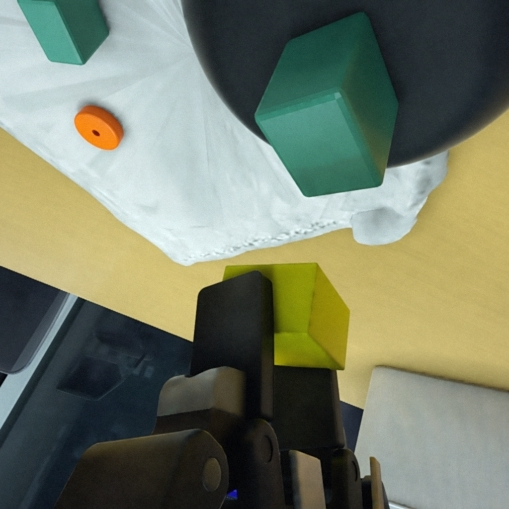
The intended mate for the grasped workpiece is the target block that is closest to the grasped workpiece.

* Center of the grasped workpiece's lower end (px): (291, 288)
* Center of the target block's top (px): (318, 154)
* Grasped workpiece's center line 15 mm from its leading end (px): (283, 334)
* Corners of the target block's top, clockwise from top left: (251, 118), (339, 92), (382, 188), (303, 200)
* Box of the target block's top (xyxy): [251, 92, 382, 200]
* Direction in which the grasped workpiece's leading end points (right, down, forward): [0.19, -0.88, 0.43]
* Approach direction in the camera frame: [0.30, -0.82, 0.49]
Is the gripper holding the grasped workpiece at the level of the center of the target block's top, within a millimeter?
No
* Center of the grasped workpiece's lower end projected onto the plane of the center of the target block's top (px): (315, 207)
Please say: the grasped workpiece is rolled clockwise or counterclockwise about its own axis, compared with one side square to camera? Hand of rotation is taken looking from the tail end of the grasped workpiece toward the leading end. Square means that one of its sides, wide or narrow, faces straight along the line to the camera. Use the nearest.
Counterclockwise
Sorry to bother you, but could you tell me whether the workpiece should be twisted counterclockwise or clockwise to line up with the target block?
Counterclockwise
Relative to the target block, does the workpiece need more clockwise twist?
No.
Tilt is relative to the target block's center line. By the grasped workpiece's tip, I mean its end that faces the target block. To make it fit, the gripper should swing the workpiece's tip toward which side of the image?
Right
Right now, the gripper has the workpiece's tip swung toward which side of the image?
Left
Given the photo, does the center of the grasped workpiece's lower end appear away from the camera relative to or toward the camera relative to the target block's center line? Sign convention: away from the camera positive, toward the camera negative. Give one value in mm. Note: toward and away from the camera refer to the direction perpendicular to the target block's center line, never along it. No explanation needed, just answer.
+25.2
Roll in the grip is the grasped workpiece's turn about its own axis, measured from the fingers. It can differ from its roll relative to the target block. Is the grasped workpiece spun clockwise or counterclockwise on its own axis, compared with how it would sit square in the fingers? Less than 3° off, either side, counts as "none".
Clockwise
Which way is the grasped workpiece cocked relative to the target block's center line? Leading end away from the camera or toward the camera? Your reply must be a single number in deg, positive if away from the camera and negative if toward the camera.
-4
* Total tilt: 8°
